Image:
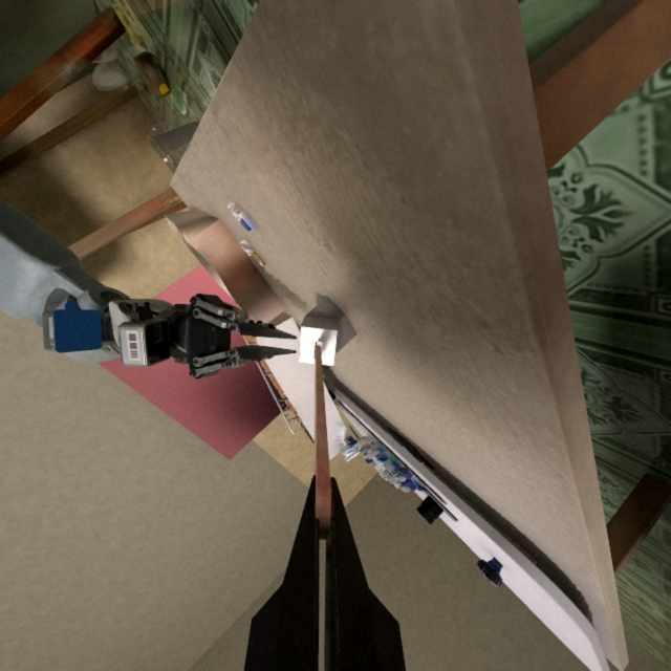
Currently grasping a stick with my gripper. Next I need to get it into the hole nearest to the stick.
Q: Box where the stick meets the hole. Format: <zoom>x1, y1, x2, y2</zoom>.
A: <zoom>270, 320, 380, 430</zoom>
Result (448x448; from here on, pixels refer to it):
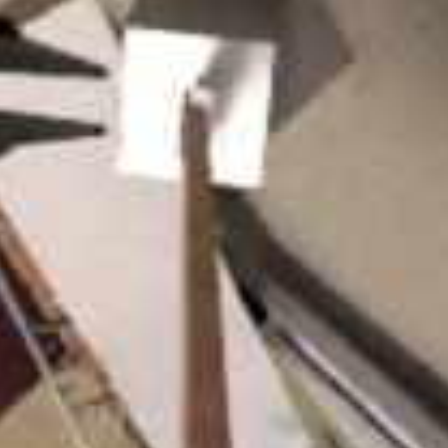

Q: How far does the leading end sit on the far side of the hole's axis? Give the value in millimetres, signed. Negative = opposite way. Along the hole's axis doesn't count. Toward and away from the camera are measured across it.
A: +0.4

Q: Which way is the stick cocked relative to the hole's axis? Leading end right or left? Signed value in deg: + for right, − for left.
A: -4

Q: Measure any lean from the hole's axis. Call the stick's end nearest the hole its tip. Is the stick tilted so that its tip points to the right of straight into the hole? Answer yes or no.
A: no

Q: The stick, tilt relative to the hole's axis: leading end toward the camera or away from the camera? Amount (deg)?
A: Away, 15 deg

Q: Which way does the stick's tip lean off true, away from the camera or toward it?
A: Away
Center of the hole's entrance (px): (195, 125)
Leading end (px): (194, 133)
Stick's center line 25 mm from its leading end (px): (194, 166)
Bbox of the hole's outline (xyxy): [178, 87, 213, 163]
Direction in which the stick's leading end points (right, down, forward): [-0.06, -0.17, 0.98]
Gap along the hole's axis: 2.7 mm
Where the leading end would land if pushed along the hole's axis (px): (195, 127)
